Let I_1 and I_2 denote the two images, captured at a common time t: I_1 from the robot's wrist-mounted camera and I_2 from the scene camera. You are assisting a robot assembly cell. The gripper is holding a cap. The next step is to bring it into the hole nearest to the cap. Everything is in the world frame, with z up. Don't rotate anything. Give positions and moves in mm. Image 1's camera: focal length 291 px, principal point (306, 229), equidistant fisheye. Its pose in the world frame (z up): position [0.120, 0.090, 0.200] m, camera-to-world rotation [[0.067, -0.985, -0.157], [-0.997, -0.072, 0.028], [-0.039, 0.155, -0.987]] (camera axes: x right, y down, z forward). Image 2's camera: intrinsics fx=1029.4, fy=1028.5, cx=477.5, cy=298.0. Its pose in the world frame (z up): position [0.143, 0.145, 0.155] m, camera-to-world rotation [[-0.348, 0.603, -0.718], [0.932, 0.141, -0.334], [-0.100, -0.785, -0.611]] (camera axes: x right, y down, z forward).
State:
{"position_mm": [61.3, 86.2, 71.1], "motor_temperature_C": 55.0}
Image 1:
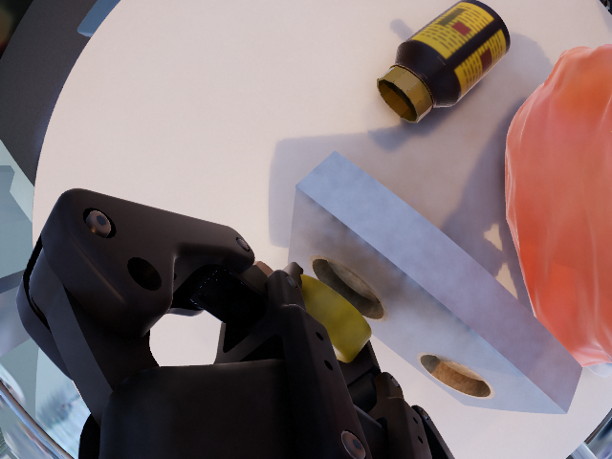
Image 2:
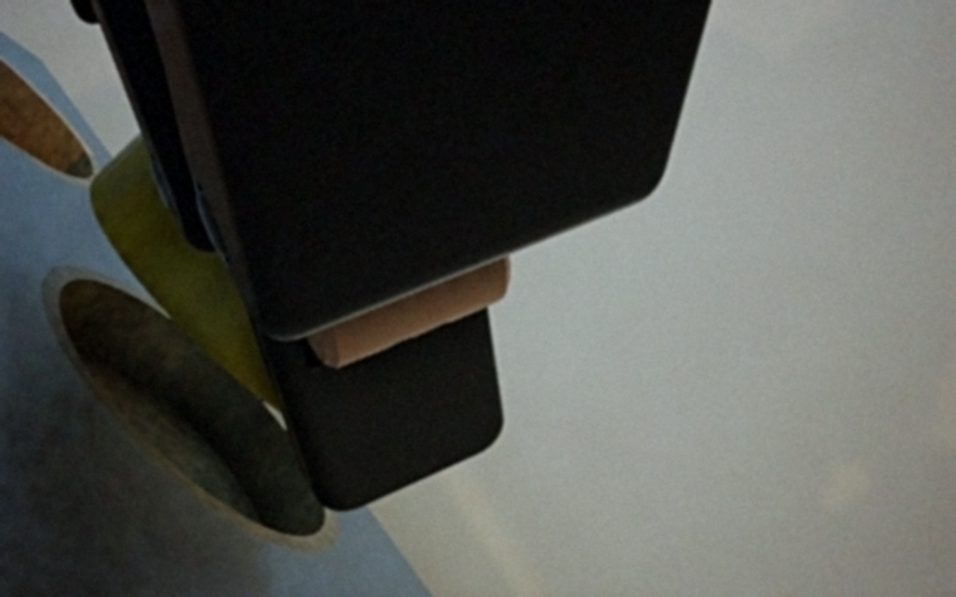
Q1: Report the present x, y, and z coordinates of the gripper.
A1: [61.3, 86.2, 71.1]
